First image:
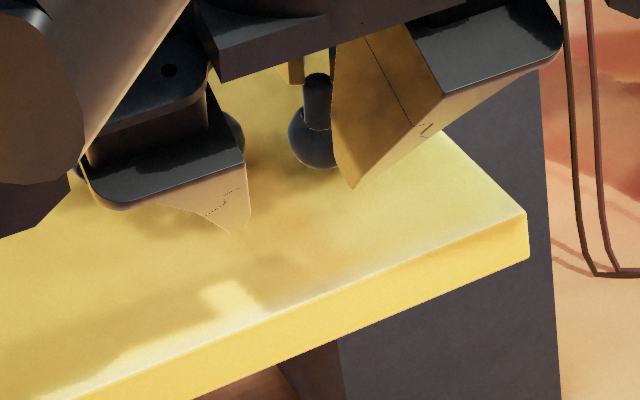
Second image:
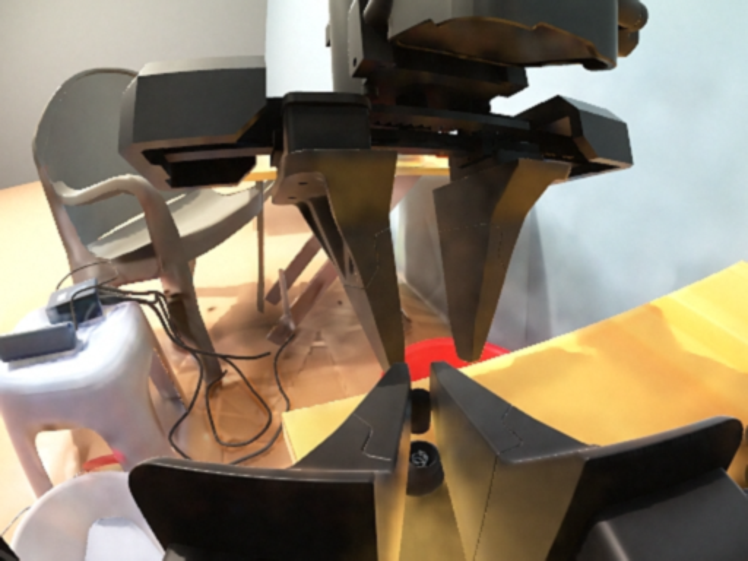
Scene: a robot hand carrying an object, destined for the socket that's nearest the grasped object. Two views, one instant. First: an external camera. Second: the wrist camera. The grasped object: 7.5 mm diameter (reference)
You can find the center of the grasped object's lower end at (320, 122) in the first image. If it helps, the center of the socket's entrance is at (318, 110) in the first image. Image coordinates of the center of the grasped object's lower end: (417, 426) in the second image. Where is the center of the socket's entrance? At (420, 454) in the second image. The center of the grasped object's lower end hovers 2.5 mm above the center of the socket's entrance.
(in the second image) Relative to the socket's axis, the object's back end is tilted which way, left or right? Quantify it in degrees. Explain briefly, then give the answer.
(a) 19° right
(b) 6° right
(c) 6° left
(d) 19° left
Bottom at (417, 426)
10 mm back along its center line: (418, 402)
If it were straight, that would be at (421, 403)
The difference has a component of 3.3 px left
At about 3.47 px/mm, that's 3.3 / 3.47 = 1.0 mm
Its back end leans asin(1.0 / 10) = 6° that way, so its bottom points right
Answer: c

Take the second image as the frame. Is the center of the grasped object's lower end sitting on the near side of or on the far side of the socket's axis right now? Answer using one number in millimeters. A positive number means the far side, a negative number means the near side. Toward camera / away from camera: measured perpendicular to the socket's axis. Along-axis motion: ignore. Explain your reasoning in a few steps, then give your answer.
The second image: bottom at (417, 426), socket at (420, 454)
The first image: bottom at (320, 122), socket at (318, 110)
Let g be the gap along the axis, d the offset away from the second image's camera, and s the offset to the right in the second image
s ≈ -2.5 mm
In the second image it looks 8.2 mm out along the axis: 0.63 g + 0.77 d + 0.01 s = 8.2
In the first image it looks -2.8 mm out along the axis: 0.84 g - 0.52 d + 0.15 s = -2.8
Solving: g = 2.5 mm, d = 8.7 mm
Answer: 8.7

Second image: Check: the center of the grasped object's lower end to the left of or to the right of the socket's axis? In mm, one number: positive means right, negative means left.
-2.5

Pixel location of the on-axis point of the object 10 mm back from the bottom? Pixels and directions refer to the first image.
(318, 89)

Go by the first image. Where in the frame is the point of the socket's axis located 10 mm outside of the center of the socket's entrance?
(313, 77)

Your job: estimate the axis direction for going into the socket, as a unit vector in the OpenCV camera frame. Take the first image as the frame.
[0.13, 0.80, 0.59]

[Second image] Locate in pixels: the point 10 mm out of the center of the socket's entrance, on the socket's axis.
(425, 431)

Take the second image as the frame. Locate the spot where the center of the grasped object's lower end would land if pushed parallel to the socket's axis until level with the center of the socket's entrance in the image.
(416, 431)

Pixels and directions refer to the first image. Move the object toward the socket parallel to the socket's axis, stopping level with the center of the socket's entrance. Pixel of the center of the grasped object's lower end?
(321, 130)
